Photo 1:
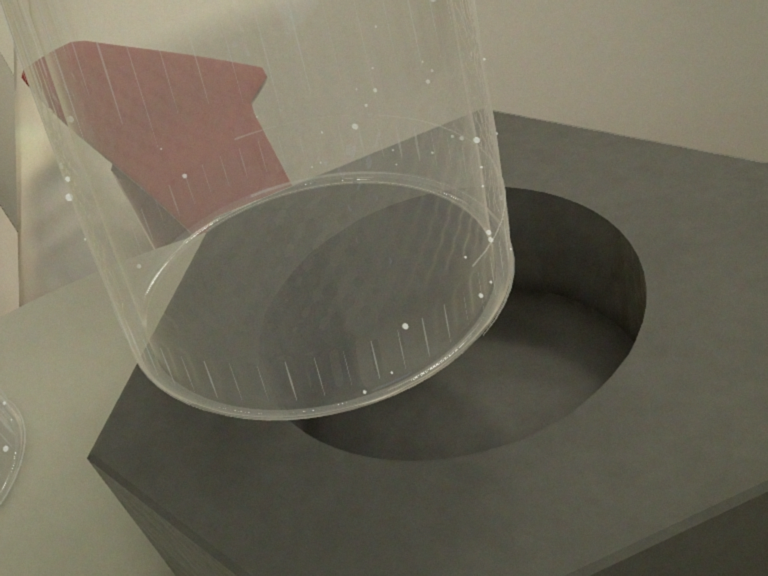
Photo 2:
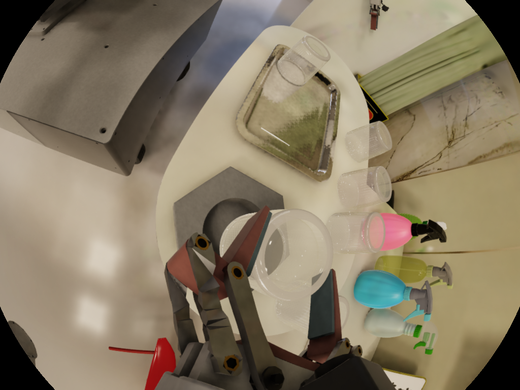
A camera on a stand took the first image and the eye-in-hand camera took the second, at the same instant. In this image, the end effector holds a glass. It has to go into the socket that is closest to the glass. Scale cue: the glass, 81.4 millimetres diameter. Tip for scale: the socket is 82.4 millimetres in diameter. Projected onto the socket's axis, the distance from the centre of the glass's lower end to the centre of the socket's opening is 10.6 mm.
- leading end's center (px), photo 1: [319, 279]
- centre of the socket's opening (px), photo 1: [442, 302]
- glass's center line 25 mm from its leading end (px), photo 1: [293, 178]
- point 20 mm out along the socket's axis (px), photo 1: [422, 228]
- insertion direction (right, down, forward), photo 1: [0.25, 0.74, 0.63]
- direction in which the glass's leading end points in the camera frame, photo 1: [0.16, 0.77, 0.61]
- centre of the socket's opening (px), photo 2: [237, 233]
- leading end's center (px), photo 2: [254, 248]
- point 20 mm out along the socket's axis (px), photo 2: [244, 233]
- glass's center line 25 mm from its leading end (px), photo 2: [262, 250]
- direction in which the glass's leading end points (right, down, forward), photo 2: [-0.37, 0.19, 0.91]
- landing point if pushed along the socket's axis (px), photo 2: [250, 248]
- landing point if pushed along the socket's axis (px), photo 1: [334, 315]
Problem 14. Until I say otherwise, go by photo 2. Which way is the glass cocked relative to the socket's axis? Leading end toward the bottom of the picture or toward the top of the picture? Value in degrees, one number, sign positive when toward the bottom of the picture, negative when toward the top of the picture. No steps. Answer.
1
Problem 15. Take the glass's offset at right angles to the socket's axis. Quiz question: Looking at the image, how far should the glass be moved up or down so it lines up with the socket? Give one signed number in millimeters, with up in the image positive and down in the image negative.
+14.7 mm
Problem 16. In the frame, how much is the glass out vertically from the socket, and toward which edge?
14.7 mm, toward the bottom edge
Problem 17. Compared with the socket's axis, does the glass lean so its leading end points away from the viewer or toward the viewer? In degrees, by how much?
6 degrees away
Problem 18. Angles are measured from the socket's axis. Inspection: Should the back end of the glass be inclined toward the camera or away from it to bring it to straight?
The back end should be inclined 6° away from the camera.
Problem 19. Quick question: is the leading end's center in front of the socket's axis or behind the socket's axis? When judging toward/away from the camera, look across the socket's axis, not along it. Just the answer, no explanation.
behind
